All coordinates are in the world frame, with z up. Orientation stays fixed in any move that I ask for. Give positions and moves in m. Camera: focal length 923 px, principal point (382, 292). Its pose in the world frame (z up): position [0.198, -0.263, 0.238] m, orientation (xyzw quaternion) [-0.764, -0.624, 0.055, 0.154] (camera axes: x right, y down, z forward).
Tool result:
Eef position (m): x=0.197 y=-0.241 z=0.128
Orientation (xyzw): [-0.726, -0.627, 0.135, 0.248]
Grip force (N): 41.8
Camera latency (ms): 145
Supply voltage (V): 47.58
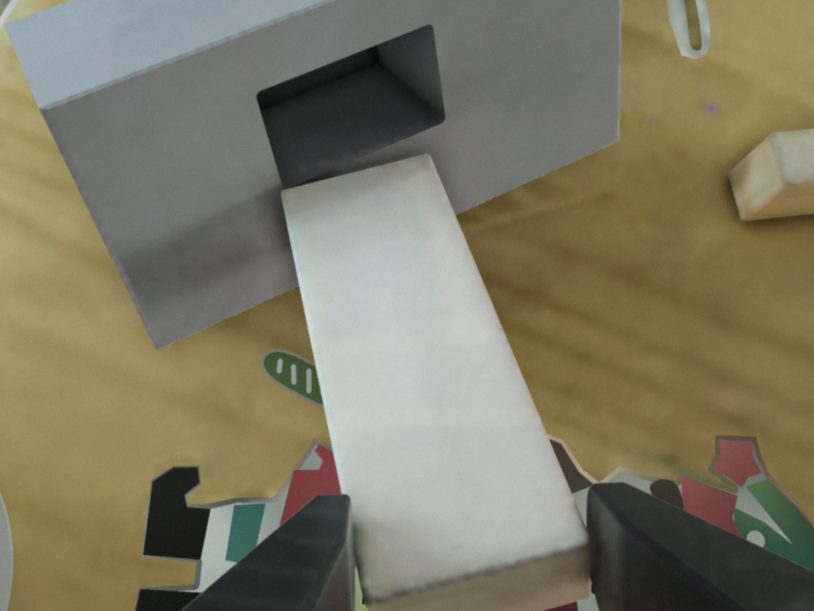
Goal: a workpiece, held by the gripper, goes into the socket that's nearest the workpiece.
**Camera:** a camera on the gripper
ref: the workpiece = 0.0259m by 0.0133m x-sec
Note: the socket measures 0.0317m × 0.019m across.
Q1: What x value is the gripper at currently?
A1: 0.197 m

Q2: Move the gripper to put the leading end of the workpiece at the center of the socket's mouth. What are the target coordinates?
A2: x=0.185 y=-0.240 z=0.138
